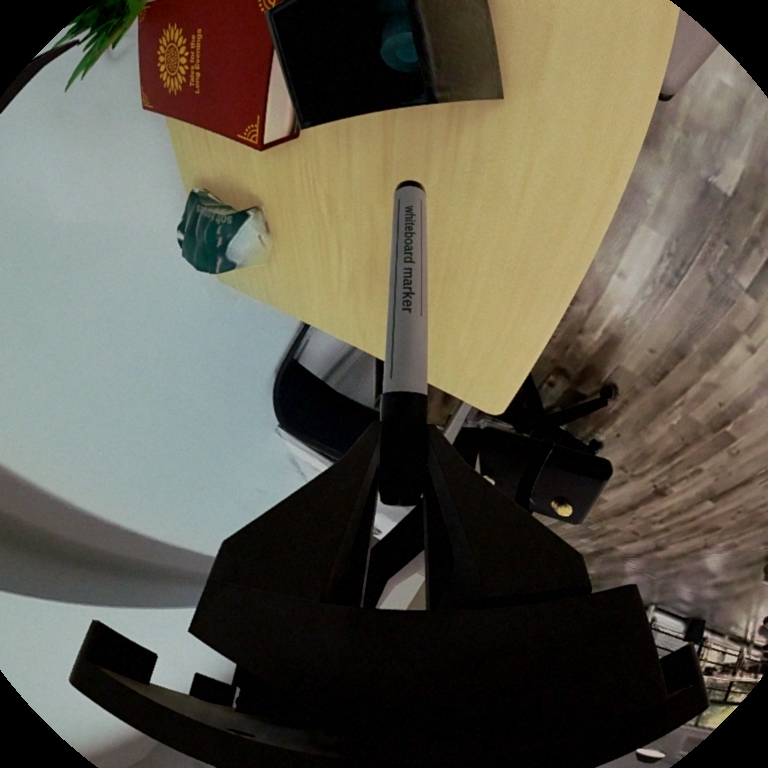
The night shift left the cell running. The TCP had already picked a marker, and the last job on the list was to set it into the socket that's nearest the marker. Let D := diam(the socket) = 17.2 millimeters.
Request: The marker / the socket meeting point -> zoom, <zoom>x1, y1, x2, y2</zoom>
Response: <zoom>240, 0, 620, 380</zoom>
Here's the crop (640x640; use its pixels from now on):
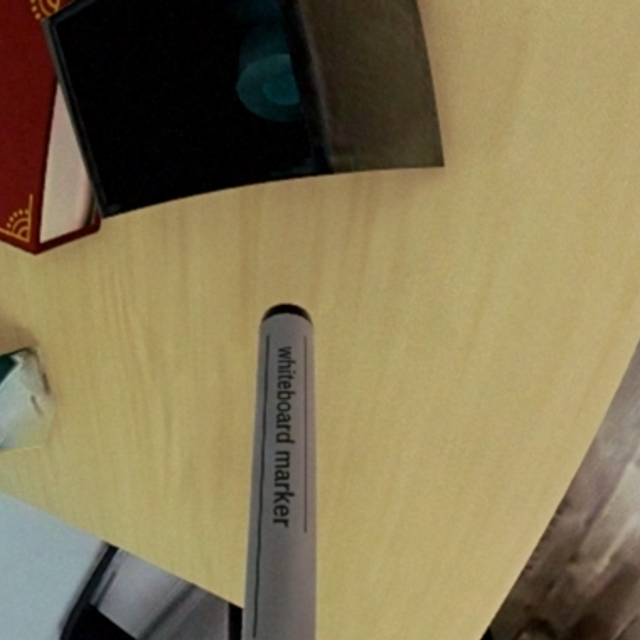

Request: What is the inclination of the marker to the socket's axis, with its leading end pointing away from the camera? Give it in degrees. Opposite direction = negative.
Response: +14

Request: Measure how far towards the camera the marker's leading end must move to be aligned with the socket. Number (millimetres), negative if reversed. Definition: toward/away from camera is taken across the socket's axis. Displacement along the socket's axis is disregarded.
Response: +3.7

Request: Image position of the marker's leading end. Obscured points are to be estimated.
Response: (286, 318)

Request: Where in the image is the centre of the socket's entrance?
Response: (285, 89)

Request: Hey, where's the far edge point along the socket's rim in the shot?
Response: (285, 105)

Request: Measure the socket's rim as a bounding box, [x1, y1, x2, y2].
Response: [263, 73, 307, 104]

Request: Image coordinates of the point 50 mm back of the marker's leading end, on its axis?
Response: (284, 453)

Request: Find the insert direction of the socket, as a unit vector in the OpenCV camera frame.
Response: [0.03, -1.00, -0.01]

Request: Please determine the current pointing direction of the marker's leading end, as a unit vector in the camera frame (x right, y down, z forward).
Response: [0.05, -0.97, 0.23]

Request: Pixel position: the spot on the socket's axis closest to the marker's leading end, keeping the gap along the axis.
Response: (286, 312)

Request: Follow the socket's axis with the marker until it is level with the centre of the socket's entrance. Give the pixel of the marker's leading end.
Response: (285, 96)

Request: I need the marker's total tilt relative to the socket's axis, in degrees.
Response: 14°
